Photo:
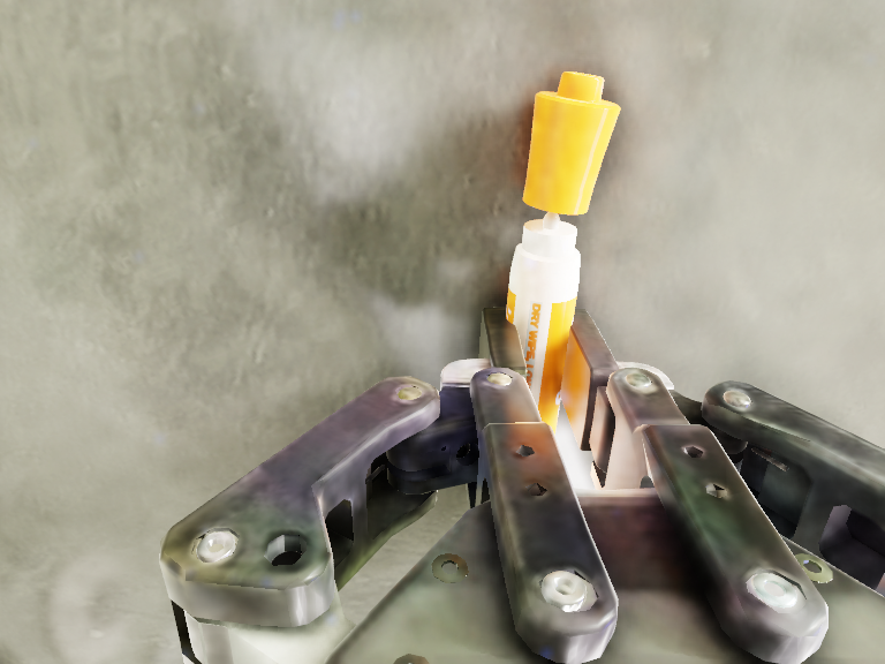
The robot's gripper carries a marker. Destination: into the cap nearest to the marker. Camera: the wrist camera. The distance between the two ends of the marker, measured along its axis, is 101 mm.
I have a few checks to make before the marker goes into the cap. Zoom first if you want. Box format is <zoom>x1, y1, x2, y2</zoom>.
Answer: <zoom>430, 170, 640, 380</zoom>
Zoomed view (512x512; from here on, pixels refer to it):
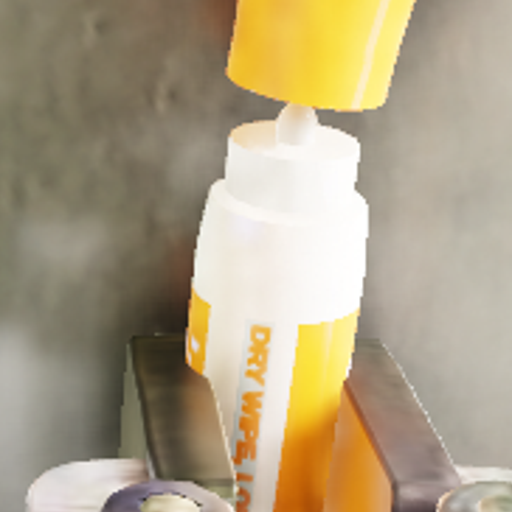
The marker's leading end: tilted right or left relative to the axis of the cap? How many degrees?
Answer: Left, 5°
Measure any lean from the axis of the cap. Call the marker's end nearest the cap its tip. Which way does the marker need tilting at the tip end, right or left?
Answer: Right
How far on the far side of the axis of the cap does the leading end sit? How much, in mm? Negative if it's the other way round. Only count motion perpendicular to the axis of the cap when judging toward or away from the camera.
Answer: -0.4
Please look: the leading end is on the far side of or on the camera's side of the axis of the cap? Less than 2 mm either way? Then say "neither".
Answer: neither
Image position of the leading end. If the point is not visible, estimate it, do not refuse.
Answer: (299, 101)
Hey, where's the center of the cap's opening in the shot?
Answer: (305, 85)
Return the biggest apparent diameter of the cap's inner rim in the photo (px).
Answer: 145 px
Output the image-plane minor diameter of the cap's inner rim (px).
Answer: 34 px
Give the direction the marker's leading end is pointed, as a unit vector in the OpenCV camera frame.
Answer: [0.04, -0.88, -0.47]
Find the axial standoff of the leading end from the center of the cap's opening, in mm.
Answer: 1.6 mm
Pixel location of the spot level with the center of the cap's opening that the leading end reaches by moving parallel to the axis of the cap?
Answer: (303, 86)
